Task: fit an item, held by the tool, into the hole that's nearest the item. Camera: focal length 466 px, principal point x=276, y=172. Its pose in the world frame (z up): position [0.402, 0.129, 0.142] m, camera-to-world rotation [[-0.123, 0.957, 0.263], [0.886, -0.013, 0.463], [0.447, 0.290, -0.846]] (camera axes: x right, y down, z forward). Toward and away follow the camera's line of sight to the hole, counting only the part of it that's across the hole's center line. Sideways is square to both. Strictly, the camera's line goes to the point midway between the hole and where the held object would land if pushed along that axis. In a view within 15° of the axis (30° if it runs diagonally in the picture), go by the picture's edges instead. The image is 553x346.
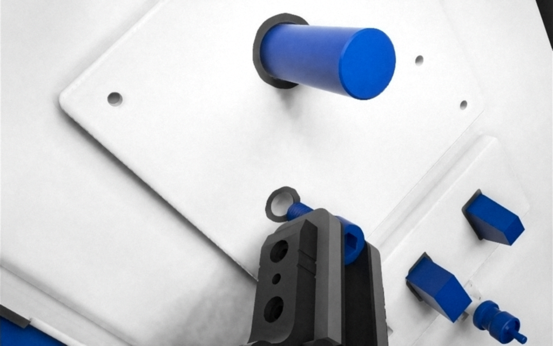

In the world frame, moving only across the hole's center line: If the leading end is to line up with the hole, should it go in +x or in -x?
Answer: -x
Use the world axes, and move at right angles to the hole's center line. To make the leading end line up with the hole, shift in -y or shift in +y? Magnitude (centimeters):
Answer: 0.5 cm -y
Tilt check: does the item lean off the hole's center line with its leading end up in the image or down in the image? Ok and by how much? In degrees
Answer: 3° down
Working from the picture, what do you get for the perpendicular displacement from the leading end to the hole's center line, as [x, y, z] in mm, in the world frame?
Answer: [-3.0, -5.1, 0.0]
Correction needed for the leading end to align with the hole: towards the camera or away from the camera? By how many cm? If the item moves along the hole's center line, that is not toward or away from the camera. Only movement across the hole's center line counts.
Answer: 0.6 cm towards
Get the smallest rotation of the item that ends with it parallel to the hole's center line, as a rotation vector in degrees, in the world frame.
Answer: [1, 3, 0]
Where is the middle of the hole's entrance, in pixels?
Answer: x=282, y=204
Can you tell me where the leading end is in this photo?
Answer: x=296, y=213
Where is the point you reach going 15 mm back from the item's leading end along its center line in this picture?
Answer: x=321, y=229
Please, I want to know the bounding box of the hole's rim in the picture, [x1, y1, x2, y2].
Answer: [270, 192, 294, 217]
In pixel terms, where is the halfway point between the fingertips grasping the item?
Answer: x=325, y=258
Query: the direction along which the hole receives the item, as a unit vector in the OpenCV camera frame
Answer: [-0.45, -0.29, 0.85]
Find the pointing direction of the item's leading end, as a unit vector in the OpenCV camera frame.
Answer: [-0.47, -0.24, 0.85]
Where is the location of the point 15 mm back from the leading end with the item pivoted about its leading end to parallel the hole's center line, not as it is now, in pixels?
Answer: x=320, y=231
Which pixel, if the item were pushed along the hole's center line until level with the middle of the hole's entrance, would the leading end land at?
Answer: x=295, y=212
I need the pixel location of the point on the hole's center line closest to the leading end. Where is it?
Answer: x=284, y=205
